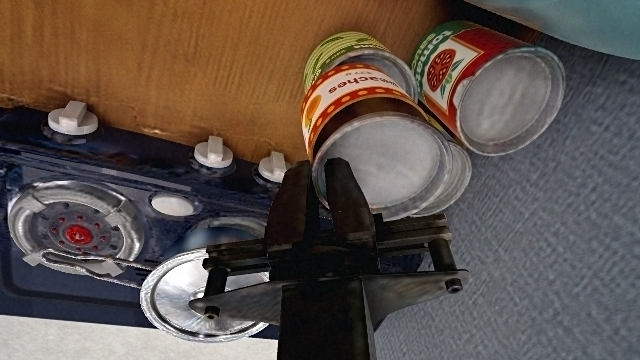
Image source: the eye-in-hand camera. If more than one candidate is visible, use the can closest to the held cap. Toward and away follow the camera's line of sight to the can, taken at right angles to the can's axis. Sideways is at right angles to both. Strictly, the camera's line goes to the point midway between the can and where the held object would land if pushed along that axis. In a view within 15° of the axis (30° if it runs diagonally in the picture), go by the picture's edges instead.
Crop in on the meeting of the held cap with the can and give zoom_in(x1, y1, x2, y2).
zoom_in(280, 20, 510, 250)
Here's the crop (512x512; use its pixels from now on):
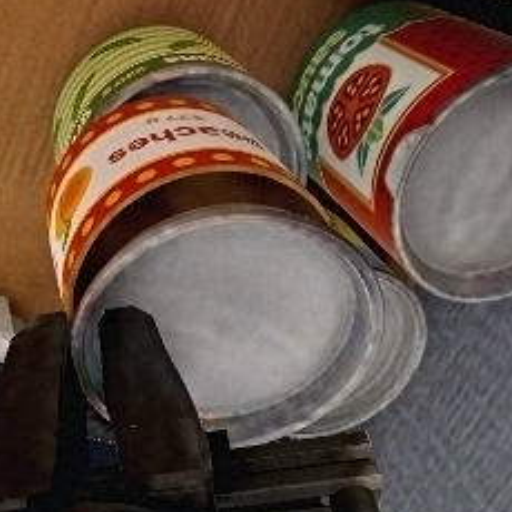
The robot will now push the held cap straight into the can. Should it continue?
No. Swing the held cap's rear end 9° to the right and 5° toward the viewer, pivoting on its leading end. Then slide it straight in.
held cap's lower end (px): (220,320)
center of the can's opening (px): (207,300)
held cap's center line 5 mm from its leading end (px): (224,334)
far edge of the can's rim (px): (257,392)
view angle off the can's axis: 33°
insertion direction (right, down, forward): [-0.14, -0.54, 0.83]
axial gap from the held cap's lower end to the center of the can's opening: 9.1 mm
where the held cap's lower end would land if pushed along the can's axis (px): (209,300)
